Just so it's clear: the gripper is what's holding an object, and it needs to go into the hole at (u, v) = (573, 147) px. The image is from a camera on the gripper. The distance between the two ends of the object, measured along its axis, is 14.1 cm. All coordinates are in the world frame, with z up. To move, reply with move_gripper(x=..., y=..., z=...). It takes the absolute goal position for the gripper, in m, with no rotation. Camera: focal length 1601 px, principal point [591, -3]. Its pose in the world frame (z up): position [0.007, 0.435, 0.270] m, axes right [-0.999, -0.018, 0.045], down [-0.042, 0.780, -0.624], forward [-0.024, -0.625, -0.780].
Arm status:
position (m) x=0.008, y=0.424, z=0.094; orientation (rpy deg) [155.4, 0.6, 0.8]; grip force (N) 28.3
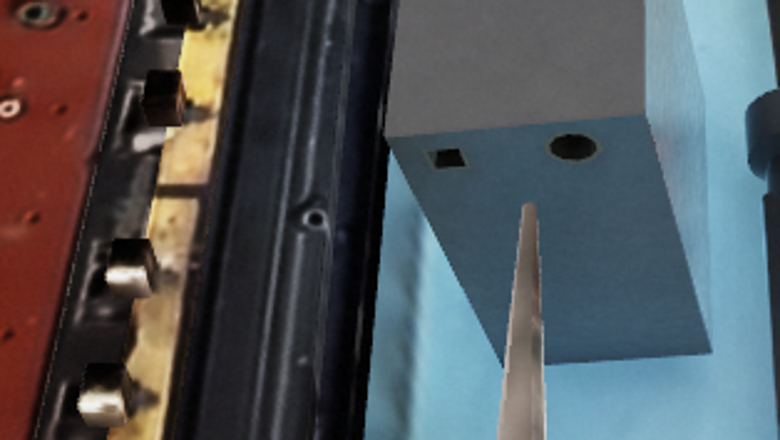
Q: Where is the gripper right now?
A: x=0.008, y=0.424, z=0.094
